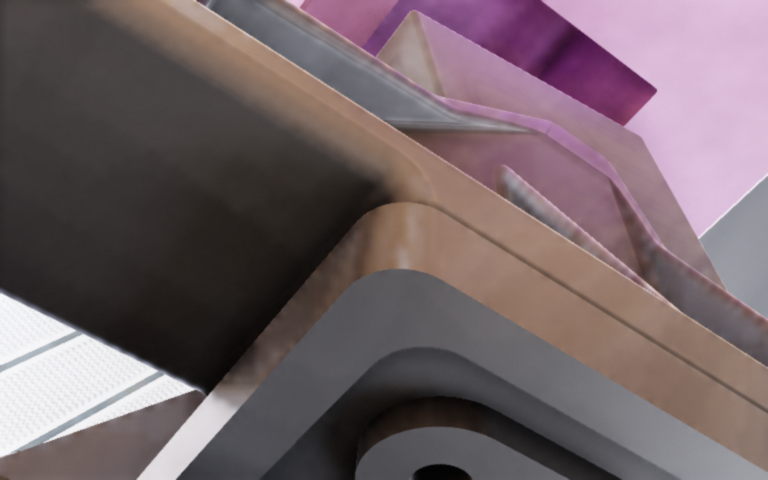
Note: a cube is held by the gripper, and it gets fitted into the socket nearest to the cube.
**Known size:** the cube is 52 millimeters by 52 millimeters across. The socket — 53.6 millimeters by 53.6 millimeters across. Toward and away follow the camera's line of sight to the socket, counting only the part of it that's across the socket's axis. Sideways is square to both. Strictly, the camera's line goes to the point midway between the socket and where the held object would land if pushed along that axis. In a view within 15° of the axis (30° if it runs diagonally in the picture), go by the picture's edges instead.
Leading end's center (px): (442, 182)
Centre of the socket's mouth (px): (463, 134)
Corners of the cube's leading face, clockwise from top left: (411, 6), (642, 135), (463, 308), (243, 228)
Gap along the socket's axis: 5.6 mm
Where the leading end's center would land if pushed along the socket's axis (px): (433, 164)

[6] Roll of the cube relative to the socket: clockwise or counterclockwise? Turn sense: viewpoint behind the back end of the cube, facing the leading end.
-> Counterclockwise

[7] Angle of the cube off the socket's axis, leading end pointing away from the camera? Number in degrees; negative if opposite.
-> -3

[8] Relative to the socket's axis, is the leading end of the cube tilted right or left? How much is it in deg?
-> 6° right

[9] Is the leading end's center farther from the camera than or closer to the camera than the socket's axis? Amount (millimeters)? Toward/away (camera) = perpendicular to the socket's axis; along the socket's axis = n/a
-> 3.0 mm farther

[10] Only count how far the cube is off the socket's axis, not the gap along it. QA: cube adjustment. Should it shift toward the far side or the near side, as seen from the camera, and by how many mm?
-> Near side, 3.0 mm

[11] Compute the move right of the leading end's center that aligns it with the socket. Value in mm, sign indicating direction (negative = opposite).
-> 7.2

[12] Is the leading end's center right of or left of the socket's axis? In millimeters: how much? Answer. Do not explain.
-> 7.2 mm left
